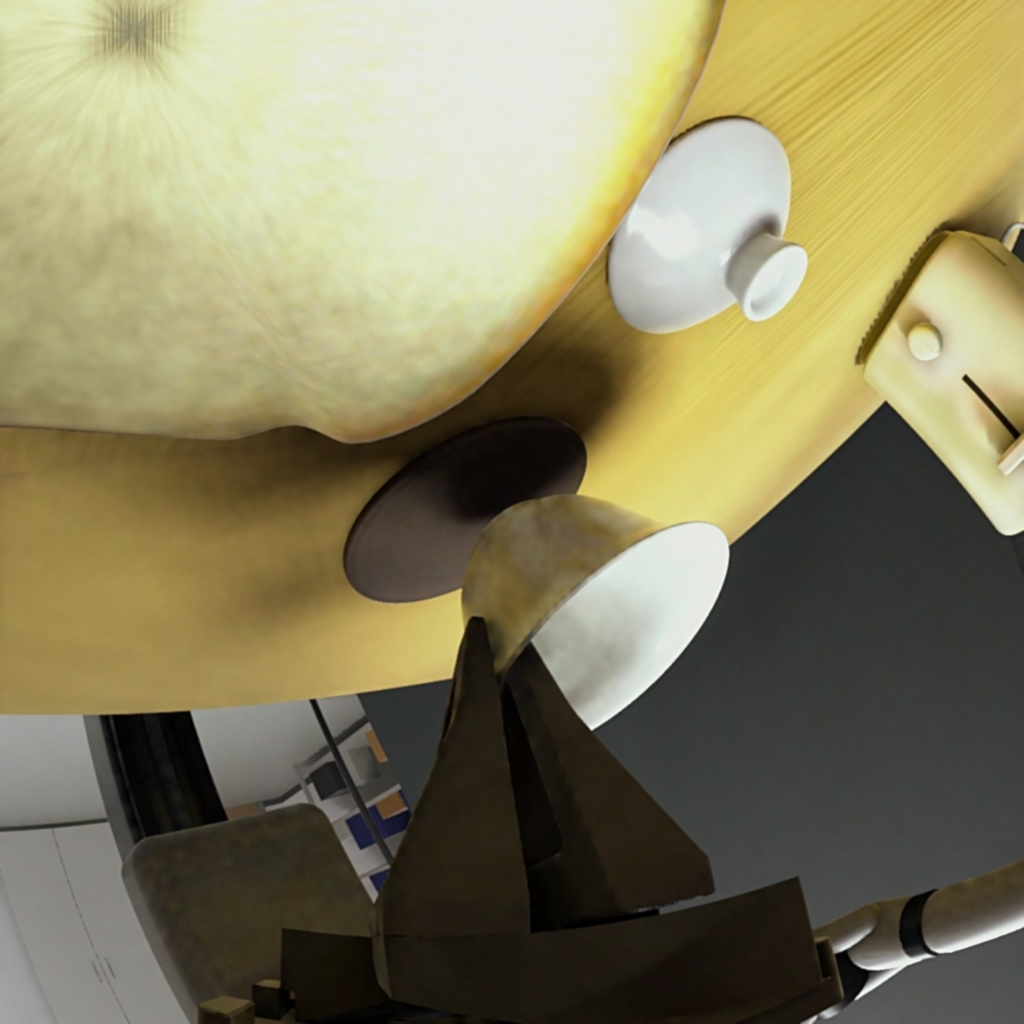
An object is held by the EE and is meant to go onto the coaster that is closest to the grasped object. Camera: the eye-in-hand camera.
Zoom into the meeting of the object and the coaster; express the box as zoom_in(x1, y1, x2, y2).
zoom_in(180, 210, 730, 760)
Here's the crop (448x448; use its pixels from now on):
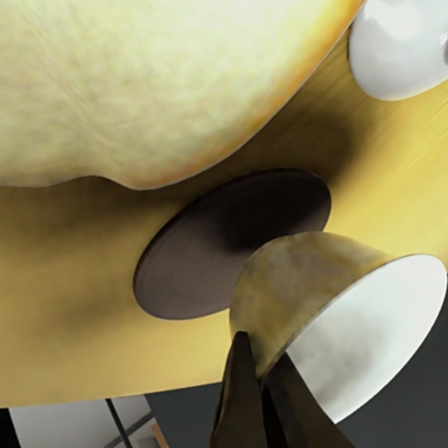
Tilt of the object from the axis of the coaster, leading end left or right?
left
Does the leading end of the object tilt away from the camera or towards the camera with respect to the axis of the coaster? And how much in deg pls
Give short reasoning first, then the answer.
If it were straight, the object would be seen about 67° from end-on
It's seen about 52° from end-on
Its rear end leans 67 - 52 = 15° towards the camera, so its leading end points away from the camera
Final answer: 15 degrees away
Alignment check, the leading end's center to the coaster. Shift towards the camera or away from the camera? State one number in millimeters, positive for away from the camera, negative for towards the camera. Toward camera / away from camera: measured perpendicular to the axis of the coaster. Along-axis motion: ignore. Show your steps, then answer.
Leading end at x=274, y=273, coaster at x=240, y=257
Gap along the axis ≈ 19.7 mm
Pushed straight on, it lands at x=251, y=237
Its miss has a component of 11.1 px towards the camera
Scale that way ≈ 1.07 px/mm
Offset = 11.1 / 1.07 = 10.4 mm
Final answer: +10.4
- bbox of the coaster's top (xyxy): [134, 172, 332, 321]
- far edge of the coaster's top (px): x=263, y=291
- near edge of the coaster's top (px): x=202, y=203
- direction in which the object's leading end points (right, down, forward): [-0.53, -0.54, 0.65]
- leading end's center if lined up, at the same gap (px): x=261, y=292
